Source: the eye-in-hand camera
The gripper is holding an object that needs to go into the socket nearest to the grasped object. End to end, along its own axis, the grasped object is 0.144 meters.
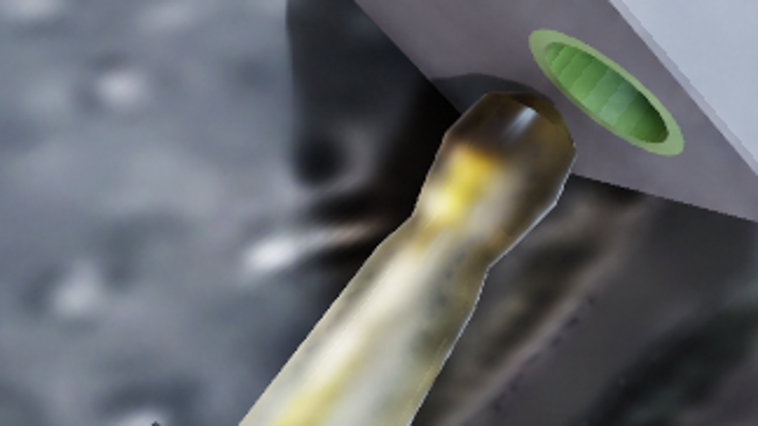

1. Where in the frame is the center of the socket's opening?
(605, 93)
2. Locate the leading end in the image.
(543, 107)
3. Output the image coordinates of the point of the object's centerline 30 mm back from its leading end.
(342, 397)
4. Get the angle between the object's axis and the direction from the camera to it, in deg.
74 degrees
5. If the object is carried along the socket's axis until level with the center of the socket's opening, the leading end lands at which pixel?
(551, 97)
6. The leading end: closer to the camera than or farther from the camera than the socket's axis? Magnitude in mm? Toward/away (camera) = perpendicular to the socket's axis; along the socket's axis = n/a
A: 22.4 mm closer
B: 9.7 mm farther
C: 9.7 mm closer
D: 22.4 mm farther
B
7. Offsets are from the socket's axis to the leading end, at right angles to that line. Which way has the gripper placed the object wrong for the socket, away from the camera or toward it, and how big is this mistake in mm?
Away from the camera, 9.7 mm.
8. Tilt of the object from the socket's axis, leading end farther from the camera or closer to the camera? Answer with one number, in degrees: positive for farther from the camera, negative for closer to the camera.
-1
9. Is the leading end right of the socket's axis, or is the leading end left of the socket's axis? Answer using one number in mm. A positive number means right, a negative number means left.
-3.3
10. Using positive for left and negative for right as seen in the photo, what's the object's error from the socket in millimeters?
+3.3 mm
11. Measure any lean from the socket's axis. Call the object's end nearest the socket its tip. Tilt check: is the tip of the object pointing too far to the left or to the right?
left
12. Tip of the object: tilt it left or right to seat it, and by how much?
Right by 3°
